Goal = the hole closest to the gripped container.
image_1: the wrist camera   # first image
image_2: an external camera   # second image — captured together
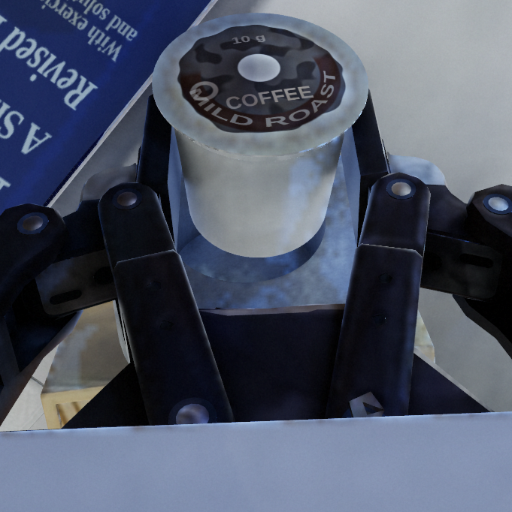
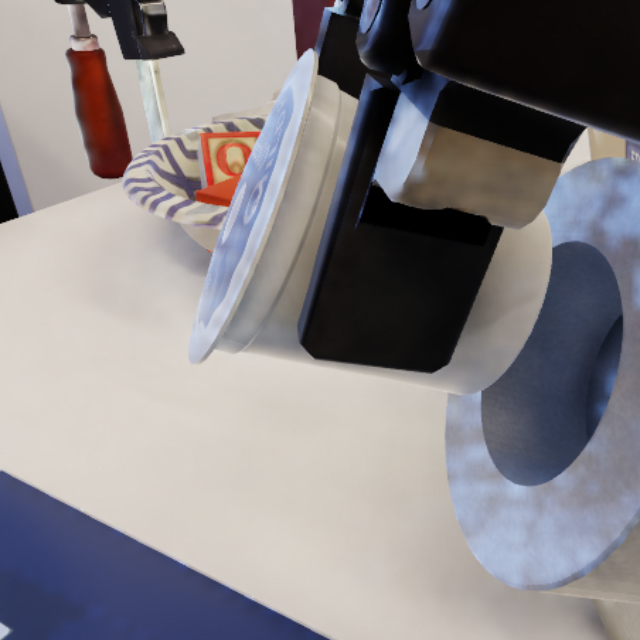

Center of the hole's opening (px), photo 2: [542, 359]
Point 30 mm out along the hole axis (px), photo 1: [245, 140]
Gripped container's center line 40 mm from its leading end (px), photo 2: [280, 215]
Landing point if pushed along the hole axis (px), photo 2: [556, 316]
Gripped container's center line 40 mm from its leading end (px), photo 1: [260, 94]
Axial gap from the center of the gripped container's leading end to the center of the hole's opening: 14 mm
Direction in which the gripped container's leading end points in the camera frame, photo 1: [-0.02, 0.72, 0.69]
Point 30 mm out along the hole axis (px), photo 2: [397, 318]
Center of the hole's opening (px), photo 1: [245, 217]

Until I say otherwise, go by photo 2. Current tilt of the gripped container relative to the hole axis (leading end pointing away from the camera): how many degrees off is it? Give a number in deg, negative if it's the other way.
+1

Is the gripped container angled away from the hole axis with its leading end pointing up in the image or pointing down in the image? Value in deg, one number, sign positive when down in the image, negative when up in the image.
+3

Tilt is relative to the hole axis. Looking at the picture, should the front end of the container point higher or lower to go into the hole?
higher
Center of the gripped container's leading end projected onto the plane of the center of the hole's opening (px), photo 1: [257, 238]

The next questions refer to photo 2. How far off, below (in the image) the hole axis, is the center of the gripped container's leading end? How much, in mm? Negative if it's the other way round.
-9
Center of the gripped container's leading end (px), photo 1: [257, 203]
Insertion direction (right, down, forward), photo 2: [0.87, 0.28, 0.42]
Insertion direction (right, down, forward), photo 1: [-0.02, 0.76, 0.65]
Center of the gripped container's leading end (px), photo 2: [492, 296]

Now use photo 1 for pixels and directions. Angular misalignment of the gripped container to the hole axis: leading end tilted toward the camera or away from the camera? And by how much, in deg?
Away, 3°

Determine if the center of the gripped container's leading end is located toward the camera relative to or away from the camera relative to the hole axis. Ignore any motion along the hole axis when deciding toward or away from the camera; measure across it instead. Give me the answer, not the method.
Toward

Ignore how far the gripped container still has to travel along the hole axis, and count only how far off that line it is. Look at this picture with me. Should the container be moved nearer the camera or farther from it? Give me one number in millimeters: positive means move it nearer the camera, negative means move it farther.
-8 mm
